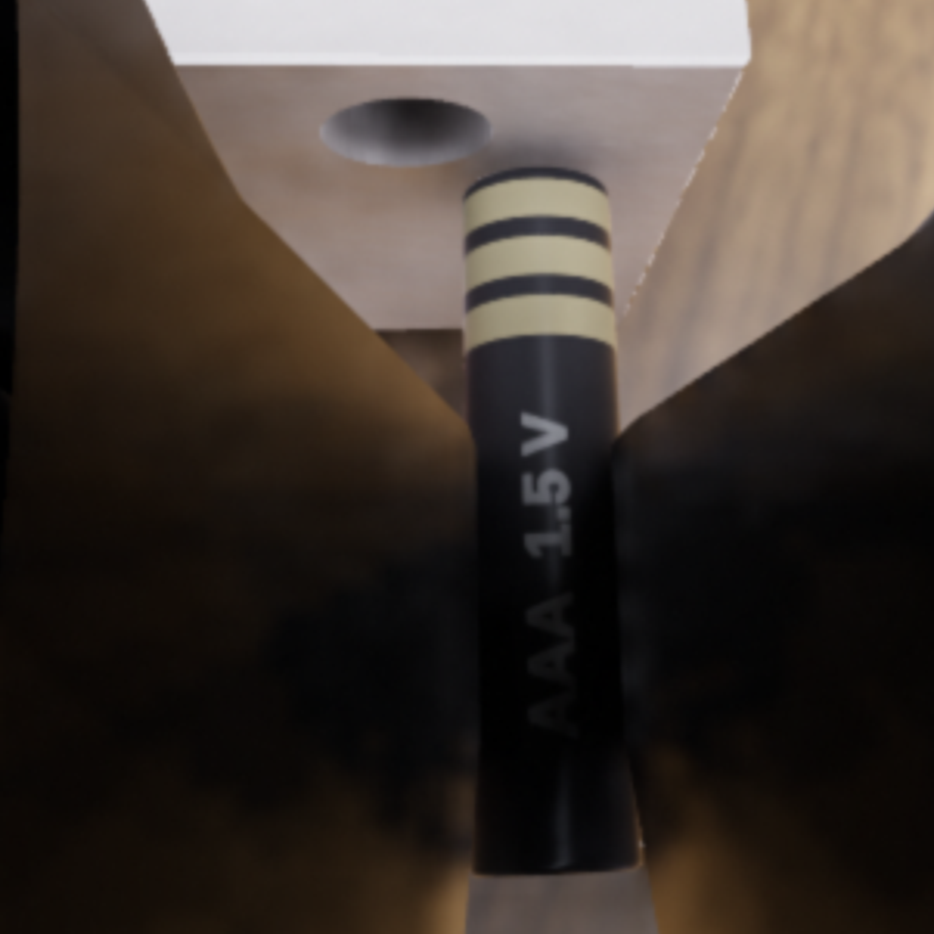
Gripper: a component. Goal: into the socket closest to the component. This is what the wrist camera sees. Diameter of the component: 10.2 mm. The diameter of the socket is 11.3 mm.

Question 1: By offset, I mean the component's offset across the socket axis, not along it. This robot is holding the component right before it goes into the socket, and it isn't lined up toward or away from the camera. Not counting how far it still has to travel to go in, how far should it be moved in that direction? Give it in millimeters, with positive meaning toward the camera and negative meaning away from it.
+6.3 mm
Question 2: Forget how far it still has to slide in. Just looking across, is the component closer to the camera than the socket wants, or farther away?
farther away
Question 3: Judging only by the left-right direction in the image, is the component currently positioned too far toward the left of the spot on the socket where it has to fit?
No
